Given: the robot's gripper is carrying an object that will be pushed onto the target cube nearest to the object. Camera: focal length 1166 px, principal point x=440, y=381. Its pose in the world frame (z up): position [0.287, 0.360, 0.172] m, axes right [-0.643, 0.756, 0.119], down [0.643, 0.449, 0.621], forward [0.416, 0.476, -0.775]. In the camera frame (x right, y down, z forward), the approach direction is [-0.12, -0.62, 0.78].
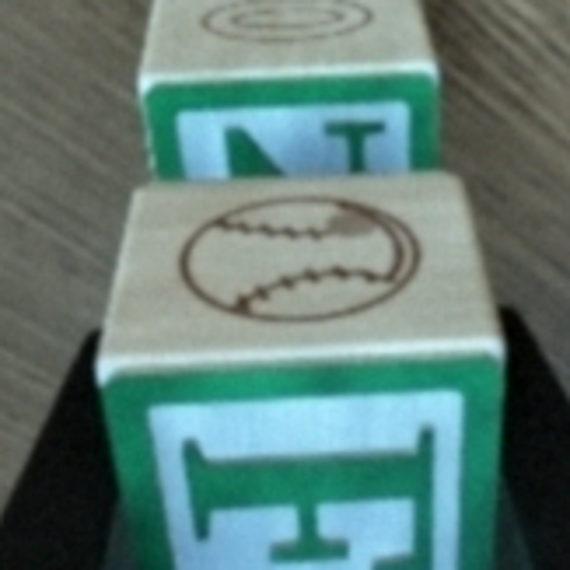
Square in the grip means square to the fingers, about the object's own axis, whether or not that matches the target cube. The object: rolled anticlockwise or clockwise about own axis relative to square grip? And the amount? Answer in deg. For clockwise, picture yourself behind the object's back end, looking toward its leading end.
1° clockwise

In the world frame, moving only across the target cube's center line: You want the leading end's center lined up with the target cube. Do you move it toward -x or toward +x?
-x

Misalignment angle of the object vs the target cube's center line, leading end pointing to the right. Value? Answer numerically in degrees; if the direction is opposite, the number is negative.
+1

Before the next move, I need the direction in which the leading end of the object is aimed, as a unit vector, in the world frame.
[0.01, 0.03, -1.00]

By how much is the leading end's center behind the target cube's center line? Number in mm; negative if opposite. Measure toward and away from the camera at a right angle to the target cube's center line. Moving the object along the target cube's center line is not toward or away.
+3.7

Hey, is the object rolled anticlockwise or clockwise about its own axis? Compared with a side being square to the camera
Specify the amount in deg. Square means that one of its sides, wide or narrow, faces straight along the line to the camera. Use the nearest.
2° anticlockwise

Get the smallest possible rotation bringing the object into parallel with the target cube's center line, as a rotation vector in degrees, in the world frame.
[-2, 1, 0]

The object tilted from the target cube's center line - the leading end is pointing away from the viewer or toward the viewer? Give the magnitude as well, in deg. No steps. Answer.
1° away

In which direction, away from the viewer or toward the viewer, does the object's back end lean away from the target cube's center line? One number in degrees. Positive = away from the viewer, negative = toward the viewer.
-1

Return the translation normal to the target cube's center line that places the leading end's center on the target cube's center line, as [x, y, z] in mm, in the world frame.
[-2.7, -2.6, 0.0]
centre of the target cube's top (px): x=300, y=209
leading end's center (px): x=308, y=306
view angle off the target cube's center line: 30°
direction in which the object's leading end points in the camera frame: [-0.10, -0.60, 0.79]
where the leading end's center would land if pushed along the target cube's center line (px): x=305, y=238
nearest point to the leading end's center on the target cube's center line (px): x=304, y=275
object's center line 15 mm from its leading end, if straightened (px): x=314, y=403
